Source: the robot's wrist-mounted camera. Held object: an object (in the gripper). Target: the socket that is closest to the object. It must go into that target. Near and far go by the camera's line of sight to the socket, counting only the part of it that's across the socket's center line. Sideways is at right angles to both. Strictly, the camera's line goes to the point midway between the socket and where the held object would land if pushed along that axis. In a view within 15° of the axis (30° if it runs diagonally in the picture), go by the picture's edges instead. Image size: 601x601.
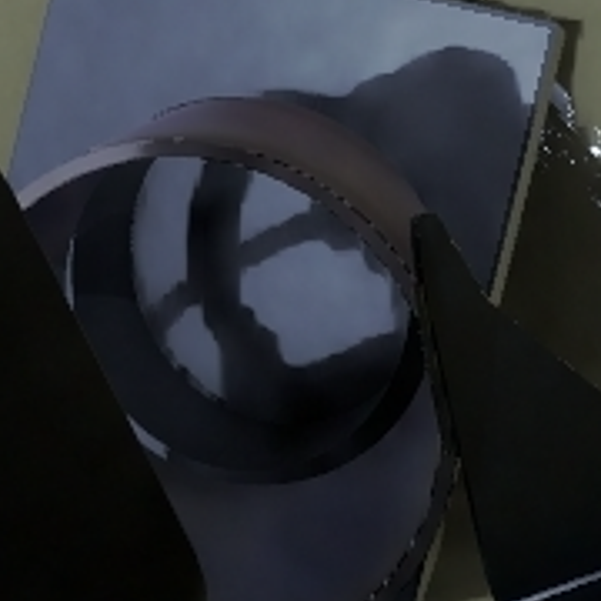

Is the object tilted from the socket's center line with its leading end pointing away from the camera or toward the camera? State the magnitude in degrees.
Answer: 5° away
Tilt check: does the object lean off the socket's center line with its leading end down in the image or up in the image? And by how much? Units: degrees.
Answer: 10° up
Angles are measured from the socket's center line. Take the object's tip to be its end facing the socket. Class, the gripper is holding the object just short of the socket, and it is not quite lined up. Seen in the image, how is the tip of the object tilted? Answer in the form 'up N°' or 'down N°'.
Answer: up 10°
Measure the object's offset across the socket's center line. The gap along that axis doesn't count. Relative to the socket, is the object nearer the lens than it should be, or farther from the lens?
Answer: Nearer
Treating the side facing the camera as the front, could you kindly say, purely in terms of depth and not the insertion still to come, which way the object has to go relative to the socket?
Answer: Toward the back
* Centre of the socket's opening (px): [229, 280]
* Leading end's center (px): [245, 298]
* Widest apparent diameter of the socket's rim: 378 px
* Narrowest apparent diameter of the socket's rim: 334 px
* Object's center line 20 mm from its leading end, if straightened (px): [204, 324]
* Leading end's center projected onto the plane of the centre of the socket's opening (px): [276, 279]
